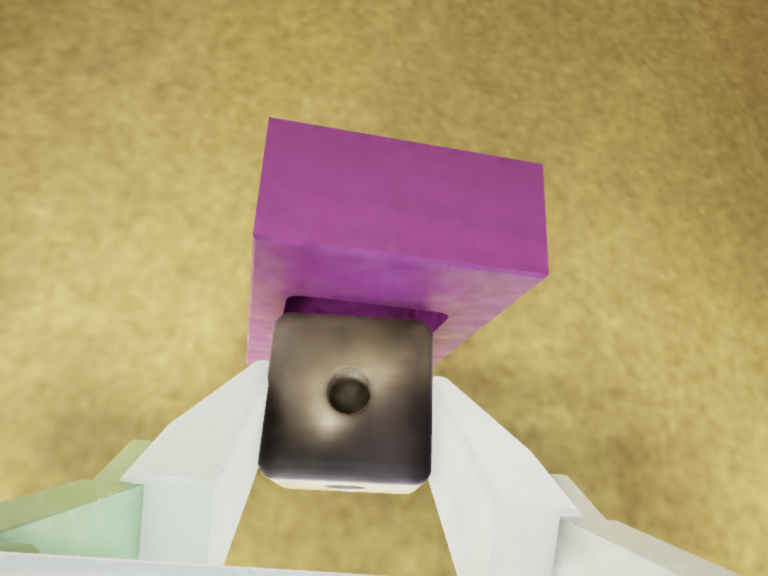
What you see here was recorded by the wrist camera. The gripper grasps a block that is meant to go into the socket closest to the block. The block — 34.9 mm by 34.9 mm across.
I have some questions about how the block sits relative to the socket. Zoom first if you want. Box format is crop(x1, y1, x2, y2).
crop(220, 250, 530, 560)
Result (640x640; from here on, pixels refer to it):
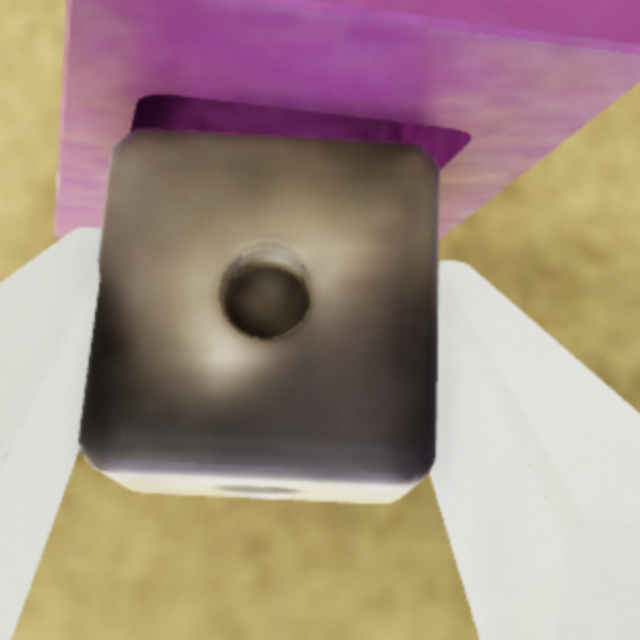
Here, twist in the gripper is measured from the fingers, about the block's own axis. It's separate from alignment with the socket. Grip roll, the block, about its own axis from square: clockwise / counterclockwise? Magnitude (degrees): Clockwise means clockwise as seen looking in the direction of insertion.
3.9 degrees counterclockwise
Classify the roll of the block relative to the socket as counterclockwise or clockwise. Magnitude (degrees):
10.7 degrees counterclockwise
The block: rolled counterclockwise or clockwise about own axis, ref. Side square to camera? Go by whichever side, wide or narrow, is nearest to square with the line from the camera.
Counterclockwise
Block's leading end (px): [278, 176]
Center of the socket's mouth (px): [283, 161]
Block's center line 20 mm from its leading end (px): [267, 349]
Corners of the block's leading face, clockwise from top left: [115, 119], [438, 136], [410, 222], [149, 209]
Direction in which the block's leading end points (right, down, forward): [0.04, -0.93, 0.37]
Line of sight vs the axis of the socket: 72.6 degrees
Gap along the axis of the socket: 2.5 mm
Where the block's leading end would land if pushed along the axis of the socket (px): [280, 156]
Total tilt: 0.8 degrees
